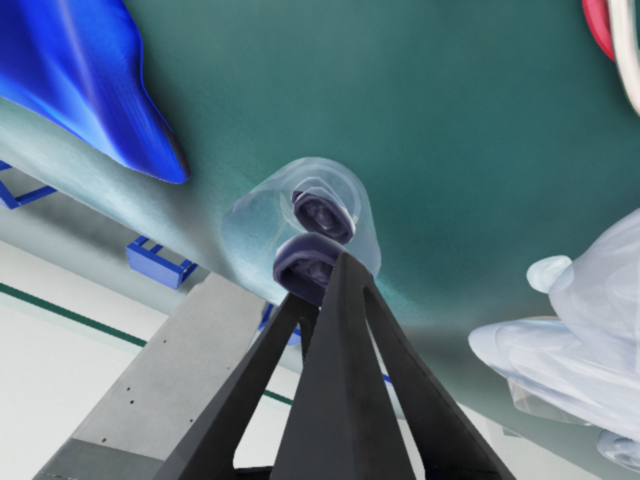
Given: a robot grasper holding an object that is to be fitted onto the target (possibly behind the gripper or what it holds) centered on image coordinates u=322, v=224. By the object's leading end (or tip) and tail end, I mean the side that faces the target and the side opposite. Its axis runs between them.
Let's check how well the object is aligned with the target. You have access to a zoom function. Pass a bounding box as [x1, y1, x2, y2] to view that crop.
[210, 130, 470, 390]
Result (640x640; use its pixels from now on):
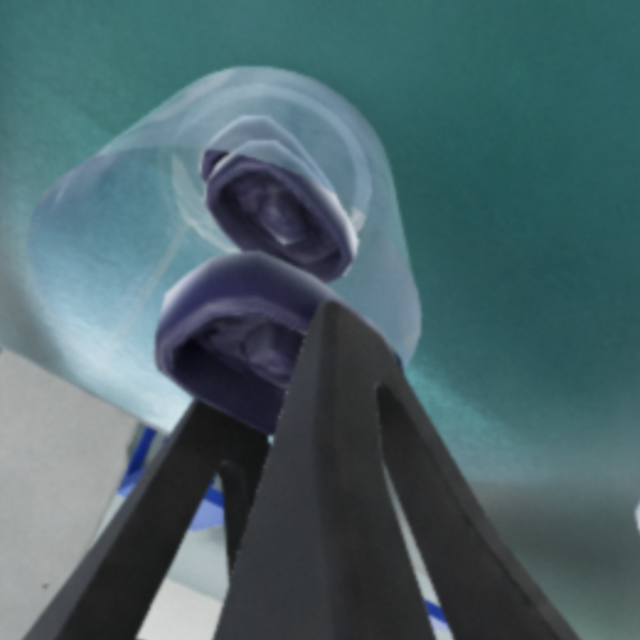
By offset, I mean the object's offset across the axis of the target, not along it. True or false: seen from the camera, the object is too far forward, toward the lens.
True
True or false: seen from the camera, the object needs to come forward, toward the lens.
False
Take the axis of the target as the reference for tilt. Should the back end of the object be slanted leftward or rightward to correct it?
It should be slanted leftward.
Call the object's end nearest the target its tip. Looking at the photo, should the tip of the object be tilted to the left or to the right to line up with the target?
To the right.
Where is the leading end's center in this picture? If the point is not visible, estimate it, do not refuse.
[286, 333]
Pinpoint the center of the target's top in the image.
[277, 233]
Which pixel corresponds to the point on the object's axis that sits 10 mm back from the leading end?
[286, 375]
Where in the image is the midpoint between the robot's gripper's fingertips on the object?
[285, 359]
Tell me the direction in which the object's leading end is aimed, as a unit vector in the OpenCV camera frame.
[0.03, -0.69, 0.72]
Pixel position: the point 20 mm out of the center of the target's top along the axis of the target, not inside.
[260, 279]
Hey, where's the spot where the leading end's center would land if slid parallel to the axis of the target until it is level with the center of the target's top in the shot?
[323, 200]
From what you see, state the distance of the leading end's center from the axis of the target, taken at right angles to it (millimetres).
18.8
